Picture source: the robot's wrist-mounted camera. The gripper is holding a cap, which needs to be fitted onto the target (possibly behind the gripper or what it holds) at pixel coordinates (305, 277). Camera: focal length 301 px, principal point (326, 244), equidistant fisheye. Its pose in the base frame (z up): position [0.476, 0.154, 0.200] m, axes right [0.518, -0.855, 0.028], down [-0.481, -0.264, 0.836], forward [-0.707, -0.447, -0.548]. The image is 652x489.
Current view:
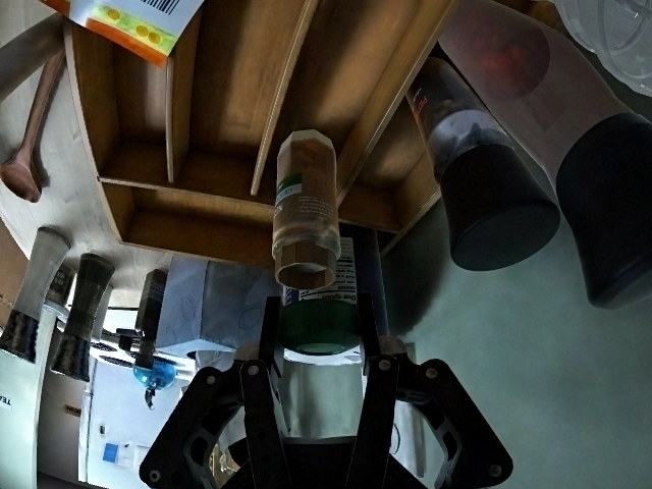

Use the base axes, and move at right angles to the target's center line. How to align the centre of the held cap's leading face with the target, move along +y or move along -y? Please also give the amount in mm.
+y, 2 mm

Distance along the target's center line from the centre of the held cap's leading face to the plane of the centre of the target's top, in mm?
25 mm

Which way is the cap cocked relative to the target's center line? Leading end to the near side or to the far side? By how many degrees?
far side, 1 degree

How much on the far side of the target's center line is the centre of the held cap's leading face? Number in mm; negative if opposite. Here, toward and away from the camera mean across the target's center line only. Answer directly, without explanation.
-9

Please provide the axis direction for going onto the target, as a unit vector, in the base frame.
[0.00, 0.00, -1.00]

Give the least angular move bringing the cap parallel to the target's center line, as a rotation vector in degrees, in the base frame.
[1, -1, 0]

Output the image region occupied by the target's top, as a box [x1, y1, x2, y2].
[274, 262, 336, 290]

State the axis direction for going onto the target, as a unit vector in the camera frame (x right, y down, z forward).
[-0.03, -0.84, 0.55]

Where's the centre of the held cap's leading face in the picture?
(319, 314)

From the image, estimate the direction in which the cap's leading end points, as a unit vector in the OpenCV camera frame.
[-0.02, -0.82, 0.57]

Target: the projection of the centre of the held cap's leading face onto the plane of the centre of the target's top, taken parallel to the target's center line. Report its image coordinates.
(319, 270)
